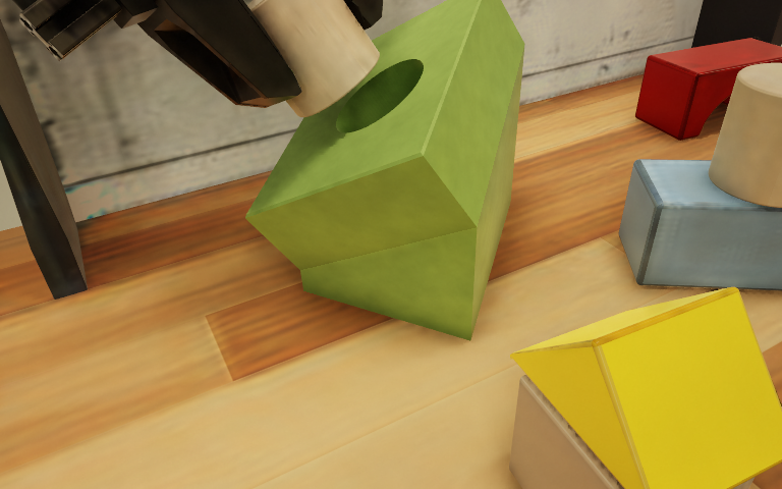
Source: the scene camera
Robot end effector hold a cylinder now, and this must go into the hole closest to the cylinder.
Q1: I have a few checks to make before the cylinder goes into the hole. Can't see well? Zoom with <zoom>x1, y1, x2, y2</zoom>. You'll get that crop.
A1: <zoom>200, 0, 480, 280</zoom>
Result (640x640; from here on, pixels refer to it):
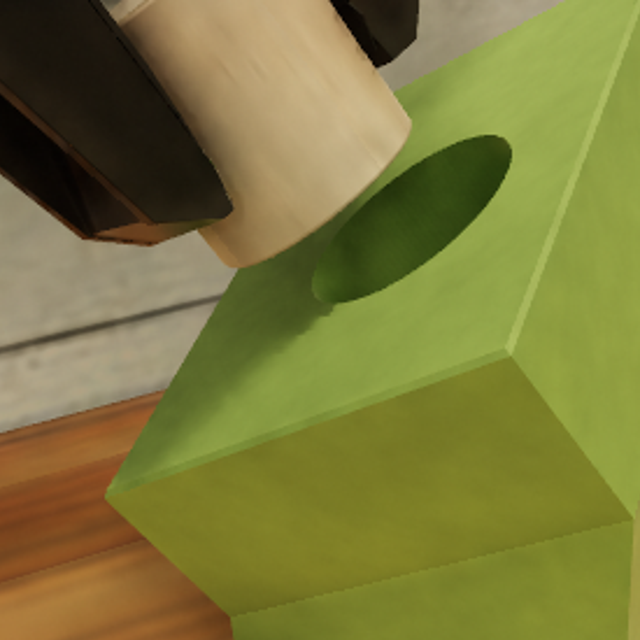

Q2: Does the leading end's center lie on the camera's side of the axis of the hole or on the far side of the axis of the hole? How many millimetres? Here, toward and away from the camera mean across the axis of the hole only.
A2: Far side, 5 mm

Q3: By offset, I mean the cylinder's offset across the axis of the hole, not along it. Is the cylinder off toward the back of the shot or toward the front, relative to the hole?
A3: Toward the back

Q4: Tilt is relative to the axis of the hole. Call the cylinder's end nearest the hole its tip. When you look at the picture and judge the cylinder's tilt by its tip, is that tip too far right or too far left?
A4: The tip is too far left.

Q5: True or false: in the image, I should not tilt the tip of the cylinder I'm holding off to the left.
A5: True

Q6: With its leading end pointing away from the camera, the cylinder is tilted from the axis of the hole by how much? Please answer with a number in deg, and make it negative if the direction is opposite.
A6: -3.8

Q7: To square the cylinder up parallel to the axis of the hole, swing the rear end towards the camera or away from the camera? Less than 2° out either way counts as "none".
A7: Towards

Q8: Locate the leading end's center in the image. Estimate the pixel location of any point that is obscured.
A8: [317, 193]

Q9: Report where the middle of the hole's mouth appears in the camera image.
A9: [408, 217]

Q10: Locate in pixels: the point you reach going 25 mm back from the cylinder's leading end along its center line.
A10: [183, 13]

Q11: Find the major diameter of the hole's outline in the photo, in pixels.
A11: 247 px

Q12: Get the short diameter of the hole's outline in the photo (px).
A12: 86 px

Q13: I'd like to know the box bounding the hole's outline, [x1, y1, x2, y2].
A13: [312, 135, 511, 303]

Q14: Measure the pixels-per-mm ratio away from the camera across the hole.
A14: 2.9

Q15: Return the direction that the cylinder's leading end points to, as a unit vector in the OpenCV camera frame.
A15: [0.56, 0.68, 0.47]

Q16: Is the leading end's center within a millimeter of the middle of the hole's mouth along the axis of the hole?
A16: No

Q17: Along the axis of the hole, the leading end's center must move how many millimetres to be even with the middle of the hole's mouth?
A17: 8 mm

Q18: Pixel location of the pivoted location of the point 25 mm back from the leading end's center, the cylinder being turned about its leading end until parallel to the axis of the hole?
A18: [179, 19]

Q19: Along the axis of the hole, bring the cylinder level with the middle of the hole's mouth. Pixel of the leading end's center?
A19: [355, 241]
